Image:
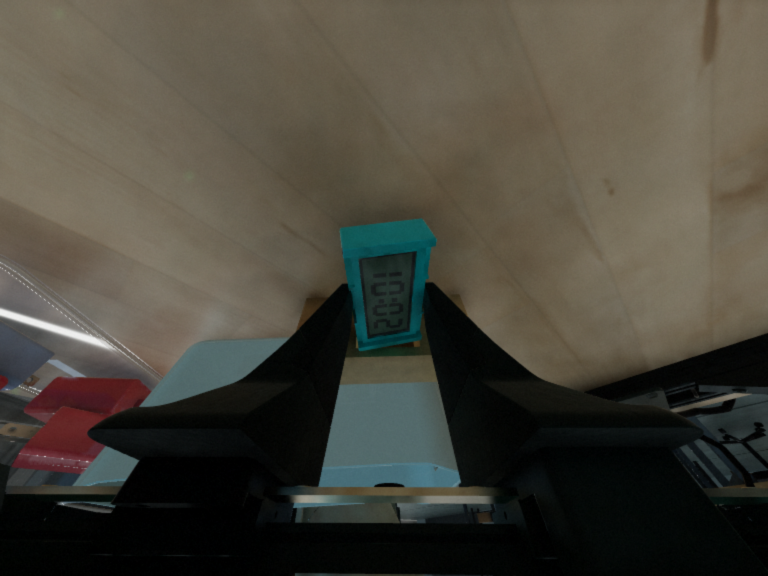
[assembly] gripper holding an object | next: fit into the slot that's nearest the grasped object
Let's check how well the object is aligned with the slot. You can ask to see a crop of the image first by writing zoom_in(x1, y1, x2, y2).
zoom_in(280, 170, 500, 390)
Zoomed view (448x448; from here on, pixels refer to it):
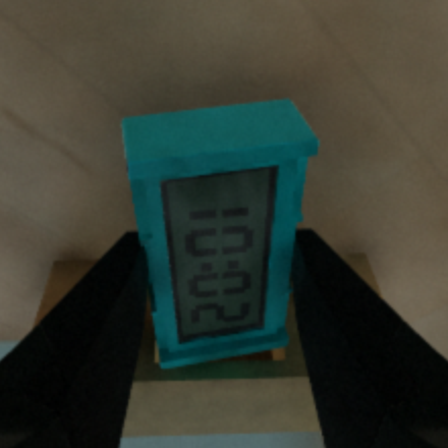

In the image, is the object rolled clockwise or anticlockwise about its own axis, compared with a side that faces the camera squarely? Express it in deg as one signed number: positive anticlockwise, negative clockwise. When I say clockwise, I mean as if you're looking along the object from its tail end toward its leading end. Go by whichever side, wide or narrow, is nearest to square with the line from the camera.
11

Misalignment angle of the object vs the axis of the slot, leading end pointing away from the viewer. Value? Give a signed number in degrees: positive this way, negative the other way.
2

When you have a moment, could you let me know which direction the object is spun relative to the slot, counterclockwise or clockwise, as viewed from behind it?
Counterclockwise

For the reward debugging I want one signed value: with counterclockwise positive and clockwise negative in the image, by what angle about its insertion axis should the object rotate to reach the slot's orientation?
-10°

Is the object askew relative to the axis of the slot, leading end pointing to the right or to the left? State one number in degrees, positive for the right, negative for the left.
1

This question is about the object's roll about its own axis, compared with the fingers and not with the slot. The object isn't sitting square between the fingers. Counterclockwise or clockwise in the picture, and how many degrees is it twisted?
Counterclockwise, 12°

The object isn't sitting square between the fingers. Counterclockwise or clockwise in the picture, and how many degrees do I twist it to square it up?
Clockwise, 12°
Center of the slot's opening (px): (219, 335)
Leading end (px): (219, 333)
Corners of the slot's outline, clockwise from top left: (157, 312), (277, 309), (286, 359), (154, 363)
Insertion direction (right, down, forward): [0.01, 0.75, 0.66]
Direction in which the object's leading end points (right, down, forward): [0.02, 0.73, 0.68]
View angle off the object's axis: 36 degrees
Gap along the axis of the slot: 2 mm
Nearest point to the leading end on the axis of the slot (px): (219, 330)
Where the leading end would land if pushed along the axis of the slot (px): (219, 337)
